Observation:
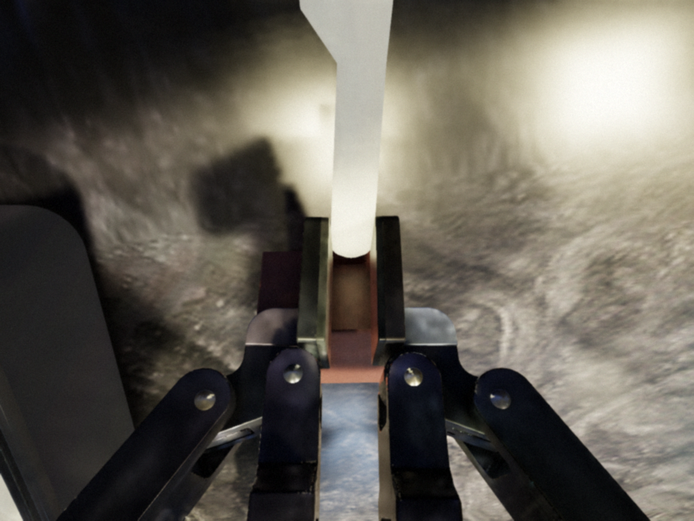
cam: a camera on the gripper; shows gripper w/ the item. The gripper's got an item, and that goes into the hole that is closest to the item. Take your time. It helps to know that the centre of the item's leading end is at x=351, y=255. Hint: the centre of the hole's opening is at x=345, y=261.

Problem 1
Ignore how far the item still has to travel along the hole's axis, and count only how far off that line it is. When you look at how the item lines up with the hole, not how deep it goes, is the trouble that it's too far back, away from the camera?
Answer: No

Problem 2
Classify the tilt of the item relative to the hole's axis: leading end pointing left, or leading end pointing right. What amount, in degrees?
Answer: 0°

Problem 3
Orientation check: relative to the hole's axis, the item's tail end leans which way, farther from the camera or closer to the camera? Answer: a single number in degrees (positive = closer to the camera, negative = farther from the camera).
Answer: 1
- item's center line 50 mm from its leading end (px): x=352, y=137
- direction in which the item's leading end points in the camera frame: [0.00, 0.50, 0.86]
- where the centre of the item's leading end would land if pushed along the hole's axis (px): x=351, y=263
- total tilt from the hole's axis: 1°
